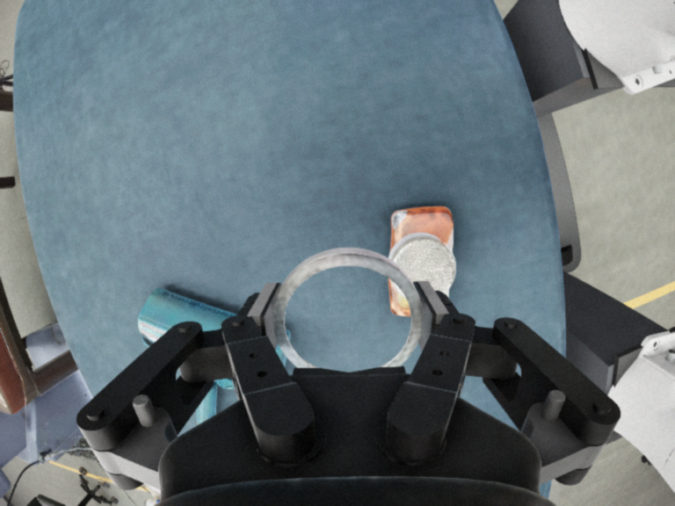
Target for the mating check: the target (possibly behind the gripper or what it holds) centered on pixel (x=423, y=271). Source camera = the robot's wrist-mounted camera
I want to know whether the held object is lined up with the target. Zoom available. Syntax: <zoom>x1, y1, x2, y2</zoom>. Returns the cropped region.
<zoom>210, 150, 480, 420</zoom>
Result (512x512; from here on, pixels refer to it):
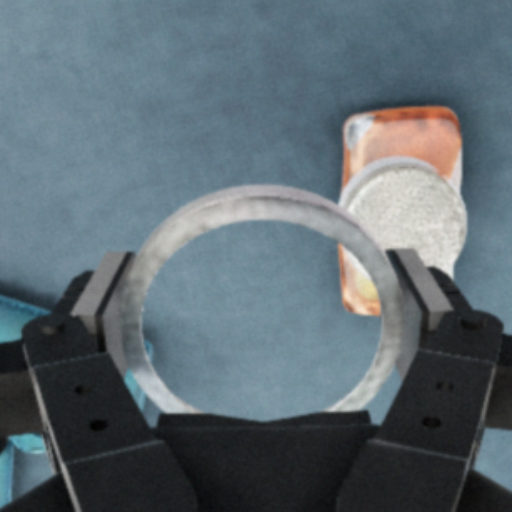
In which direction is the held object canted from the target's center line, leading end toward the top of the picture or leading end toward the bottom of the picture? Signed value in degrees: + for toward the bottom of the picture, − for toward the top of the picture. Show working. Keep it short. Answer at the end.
Leading end at [261, 317]
10 mm back along its center line: [261, 339]
If it were straight, that would be at [257, 335]
The difference has a component of 3.8 px toward the bottom of the picture
At about 4.28 px/mm, that's 3.8 / 4.28 = 0.9 mm
Its tail end leans asin(0.9 / 10) = 5° that way, so its leading end points toward the top of the picture
Answer: -5
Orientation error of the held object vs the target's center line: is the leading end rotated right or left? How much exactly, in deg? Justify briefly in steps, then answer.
Leading end at [261, 317]
10 mm back along its center line: [261, 339]
If it were straight, that would be at [257, 335]
The difference has a component of 4.3 px right
At about 4.73 px/mm, that's 4.3 / 4.73 = 0.9 mm
Its tail end leans asin(0.9 / 10) = 5° that way, so its leading end points left
Answer: 5° left
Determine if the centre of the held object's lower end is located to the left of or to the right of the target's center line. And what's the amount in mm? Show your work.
Leading end at [261, 317], target at [405, 230]
Gap along the axis ≈ 139.1 mm
Pushed straight on, it lands at [287, 193]
Its miss has a component of 119.4 px left
Scale that way ≈ 2.28 px/mm
Offset = 119.4 / 2.28 = 52.4 mm
Answer: 52.4 mm left
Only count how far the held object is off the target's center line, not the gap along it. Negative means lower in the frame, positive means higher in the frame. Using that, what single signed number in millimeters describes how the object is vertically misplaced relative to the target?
+15.5 mm
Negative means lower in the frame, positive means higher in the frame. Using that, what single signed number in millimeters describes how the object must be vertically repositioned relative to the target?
-15.5 mm
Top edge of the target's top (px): [408, 168]
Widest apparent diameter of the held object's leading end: 273 px
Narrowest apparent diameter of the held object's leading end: 241 px
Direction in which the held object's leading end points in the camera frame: [0.02, -0.29, 0.96]
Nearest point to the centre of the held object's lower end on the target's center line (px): [481, 381]
